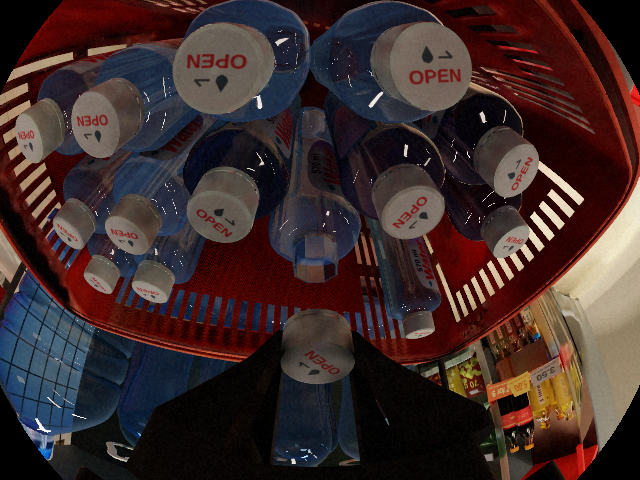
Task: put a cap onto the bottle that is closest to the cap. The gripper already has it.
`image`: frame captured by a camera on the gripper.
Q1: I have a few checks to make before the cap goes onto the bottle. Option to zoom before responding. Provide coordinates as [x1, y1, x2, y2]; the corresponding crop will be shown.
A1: [220, 260, 390, 430]
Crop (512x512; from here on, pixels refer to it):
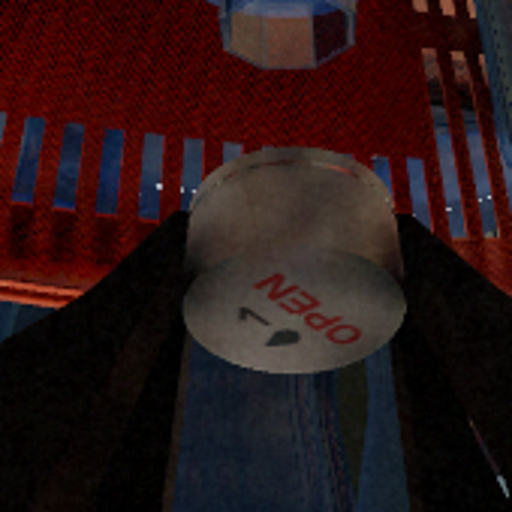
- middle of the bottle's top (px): (288, 32)
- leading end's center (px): (291, 221)
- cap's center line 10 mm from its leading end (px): (293, 269)
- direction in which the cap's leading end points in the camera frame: [-0.03, -0.41, 0.91]
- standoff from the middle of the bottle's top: 3.7 cm
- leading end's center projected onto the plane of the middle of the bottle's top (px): (284, 31)
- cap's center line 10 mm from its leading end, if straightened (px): (294, 281)
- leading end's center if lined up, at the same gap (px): (295, 221)
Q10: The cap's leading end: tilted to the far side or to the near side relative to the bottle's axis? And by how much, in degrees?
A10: 22 degrees to the far side
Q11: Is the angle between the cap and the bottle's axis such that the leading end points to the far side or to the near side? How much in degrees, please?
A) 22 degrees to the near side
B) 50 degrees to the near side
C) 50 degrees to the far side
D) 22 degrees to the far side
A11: D
